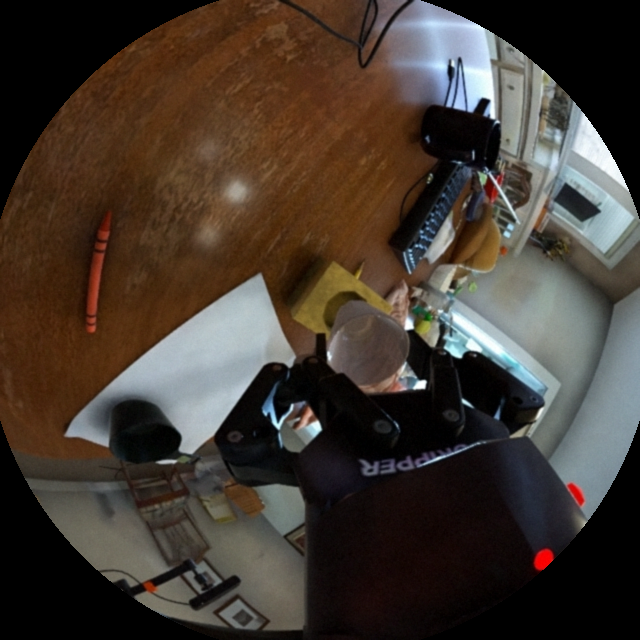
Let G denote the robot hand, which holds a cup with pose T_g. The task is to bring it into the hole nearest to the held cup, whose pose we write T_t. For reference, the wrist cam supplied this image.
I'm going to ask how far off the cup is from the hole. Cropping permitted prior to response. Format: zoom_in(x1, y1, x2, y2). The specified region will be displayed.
zoom_in(290, 250, 420, 380)
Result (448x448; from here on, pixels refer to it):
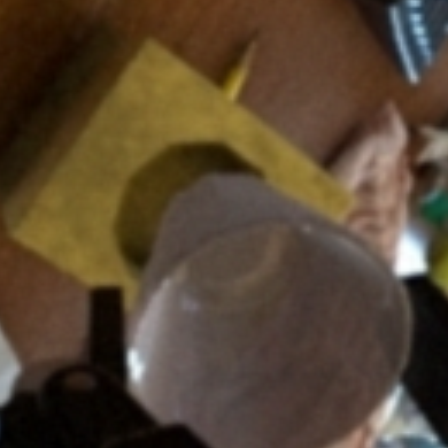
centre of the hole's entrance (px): [196, 223]
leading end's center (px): [225, 235]
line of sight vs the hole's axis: 21 degrees
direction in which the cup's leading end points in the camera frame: [-0.03, -0.42, 0.91]
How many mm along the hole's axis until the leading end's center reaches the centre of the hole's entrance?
Can't tell exactly at this size: about 7 to 31 mm. A closer look would help.
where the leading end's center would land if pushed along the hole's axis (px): [203, 216]
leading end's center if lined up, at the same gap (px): [218, 242]
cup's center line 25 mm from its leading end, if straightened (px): [258, 263]
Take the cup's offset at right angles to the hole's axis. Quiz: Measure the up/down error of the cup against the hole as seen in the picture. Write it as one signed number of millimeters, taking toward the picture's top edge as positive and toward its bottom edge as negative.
+2.0 mm
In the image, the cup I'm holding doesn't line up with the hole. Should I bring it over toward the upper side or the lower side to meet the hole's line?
lower
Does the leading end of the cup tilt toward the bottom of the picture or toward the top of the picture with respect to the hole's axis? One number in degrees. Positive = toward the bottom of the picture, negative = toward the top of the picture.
-9
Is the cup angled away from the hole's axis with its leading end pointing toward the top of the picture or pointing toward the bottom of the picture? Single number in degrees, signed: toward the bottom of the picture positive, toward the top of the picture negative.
-9
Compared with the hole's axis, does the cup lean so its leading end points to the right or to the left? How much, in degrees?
8 degrees right
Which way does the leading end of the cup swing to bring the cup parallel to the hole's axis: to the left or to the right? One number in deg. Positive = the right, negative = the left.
-8
